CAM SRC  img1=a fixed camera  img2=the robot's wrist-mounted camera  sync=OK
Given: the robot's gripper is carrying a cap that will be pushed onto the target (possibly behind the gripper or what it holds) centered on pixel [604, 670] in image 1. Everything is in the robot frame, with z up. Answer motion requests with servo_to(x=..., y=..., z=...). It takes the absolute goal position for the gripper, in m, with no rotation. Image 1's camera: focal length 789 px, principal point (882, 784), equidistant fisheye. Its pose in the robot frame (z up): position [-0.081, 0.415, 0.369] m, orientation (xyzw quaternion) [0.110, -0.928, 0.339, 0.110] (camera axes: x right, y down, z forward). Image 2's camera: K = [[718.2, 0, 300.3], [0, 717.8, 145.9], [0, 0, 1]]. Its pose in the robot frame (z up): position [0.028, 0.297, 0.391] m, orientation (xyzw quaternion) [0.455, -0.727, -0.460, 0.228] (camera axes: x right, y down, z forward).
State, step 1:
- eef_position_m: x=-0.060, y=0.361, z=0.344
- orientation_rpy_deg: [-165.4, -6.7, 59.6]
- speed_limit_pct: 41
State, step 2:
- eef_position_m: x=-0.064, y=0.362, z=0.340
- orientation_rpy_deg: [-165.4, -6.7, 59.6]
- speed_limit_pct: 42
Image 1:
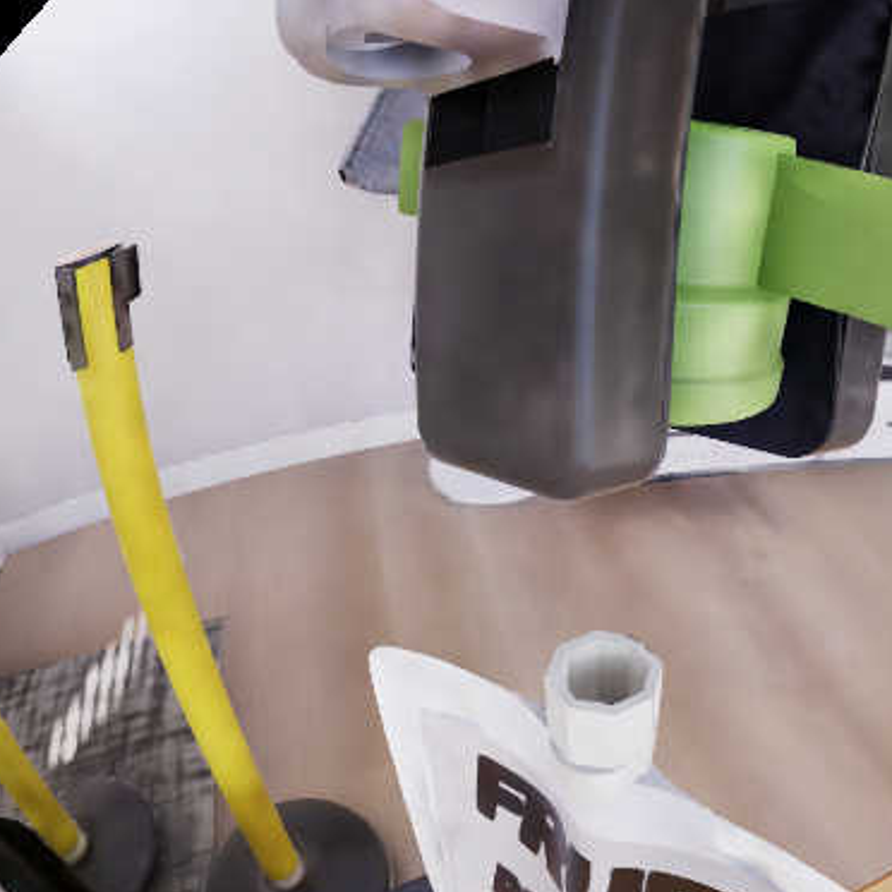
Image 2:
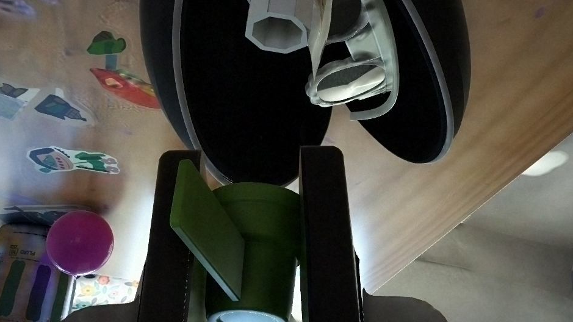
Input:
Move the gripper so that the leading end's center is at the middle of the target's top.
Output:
servo_to(x=-0.061, y=0.360, z=0.307)

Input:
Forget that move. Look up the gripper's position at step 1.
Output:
x=-0.060, y=0.361, z=0.344

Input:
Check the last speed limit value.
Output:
42%

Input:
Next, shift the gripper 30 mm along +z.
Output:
servo_to(x=-0.064, y=0.362, z=0.370)
